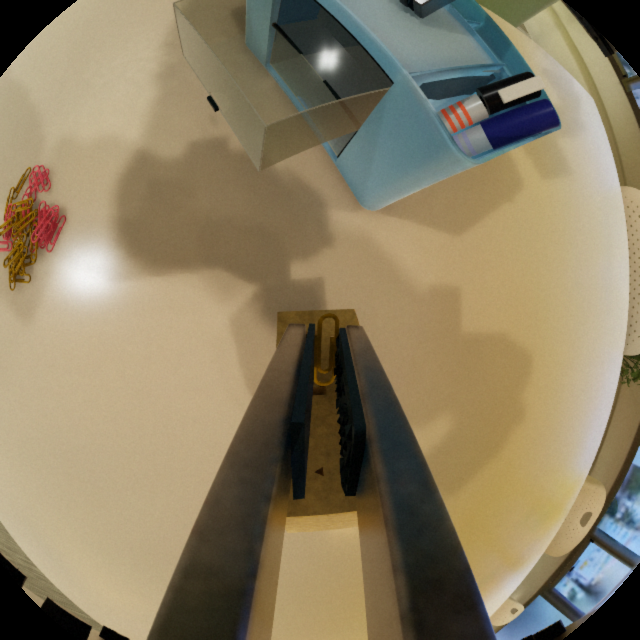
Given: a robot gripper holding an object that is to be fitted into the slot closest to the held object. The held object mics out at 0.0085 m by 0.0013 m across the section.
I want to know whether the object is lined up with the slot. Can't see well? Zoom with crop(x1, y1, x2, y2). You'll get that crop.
crop(270, 310, 370, 410)
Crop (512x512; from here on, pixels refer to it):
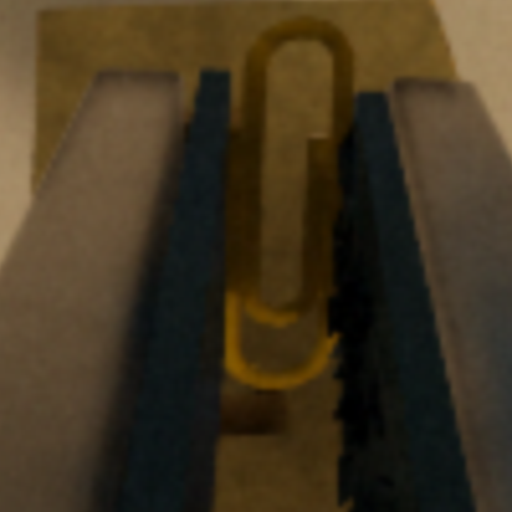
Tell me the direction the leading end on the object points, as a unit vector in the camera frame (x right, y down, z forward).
[-0.02, 0.88, 0.47]
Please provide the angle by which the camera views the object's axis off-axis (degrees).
48
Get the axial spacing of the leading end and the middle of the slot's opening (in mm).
2.8
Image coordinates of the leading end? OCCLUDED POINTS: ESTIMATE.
[276, 387]
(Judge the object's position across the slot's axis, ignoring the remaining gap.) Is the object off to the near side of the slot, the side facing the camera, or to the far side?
far
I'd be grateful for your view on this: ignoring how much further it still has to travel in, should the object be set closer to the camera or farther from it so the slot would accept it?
closer
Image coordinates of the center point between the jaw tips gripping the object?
[281, 214]
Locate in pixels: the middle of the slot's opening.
[215, 416]
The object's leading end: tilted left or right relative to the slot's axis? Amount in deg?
1 deg right
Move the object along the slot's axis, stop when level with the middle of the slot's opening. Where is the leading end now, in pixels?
[274, 410]
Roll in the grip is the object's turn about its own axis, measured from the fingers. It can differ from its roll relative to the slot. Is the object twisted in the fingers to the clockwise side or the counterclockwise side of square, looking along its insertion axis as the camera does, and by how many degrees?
the counterclockwise side, 9 degrees
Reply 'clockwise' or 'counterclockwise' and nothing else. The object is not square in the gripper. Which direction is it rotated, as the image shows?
counterclockwise
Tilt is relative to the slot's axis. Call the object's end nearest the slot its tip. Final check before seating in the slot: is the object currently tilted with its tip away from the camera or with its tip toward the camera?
It is tilted with its tip 11° toward the camera.
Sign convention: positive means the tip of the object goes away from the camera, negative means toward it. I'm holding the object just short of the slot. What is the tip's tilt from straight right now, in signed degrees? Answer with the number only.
-11
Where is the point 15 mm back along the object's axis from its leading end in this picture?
[283, 215]
